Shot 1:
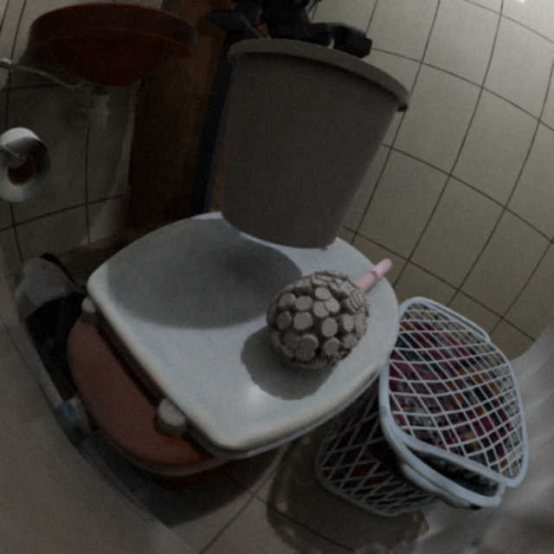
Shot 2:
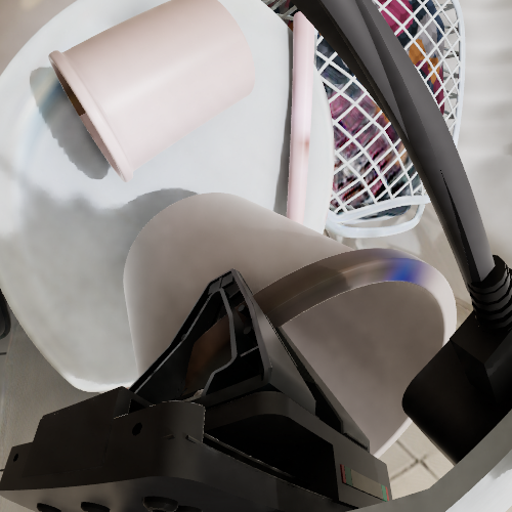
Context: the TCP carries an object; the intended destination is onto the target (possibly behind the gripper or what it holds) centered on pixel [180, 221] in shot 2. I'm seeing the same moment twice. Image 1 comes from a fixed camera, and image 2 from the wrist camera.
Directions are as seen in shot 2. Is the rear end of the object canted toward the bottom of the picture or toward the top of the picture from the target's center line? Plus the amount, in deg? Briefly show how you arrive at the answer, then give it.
Leading end at (206, 272)
50 mm back along its center line: (230, 304)
If it were straight, that would be at (231, 303)
The difference has a component of 0.6 px toward the bottom of the picture
At about 1.17 px/mm, that's 0.6 / 1.17 = 0.5 mm
Its rear end leans asin(0.5 / 50) = 1° that way, so its leading end points toward the top of the picture
=> 1 deg down
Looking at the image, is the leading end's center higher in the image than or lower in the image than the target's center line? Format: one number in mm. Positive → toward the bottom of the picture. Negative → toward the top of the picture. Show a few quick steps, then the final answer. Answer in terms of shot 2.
Leading end at (206, 272), target at (180, 221)
Gap along the axis ≈ 66.6 mm
Pushed straight on, it lands at (181, 241)
Its miss has a component of 19.6 px toward the bottom of the picture
Scale that way ≈ 0.97 px/mm
Offset = 19.6 / 0.97 = 20.2 mm
=> 20.2
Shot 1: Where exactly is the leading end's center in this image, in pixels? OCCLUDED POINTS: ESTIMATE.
(279, 219)
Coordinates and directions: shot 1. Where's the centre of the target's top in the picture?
(273, 262)
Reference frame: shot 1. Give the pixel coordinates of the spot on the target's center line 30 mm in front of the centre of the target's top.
(279, 242)
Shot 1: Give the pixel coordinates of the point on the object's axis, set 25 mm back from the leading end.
(284, 199)
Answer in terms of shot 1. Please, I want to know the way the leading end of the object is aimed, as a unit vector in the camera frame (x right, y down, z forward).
[-0.24, 0.81, 0.53]
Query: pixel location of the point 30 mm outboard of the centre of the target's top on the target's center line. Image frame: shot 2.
(191, 233)
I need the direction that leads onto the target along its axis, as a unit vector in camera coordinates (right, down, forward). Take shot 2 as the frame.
[-0.38, -0.33, 0.86]
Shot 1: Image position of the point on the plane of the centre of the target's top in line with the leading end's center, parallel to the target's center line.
(265, 267)
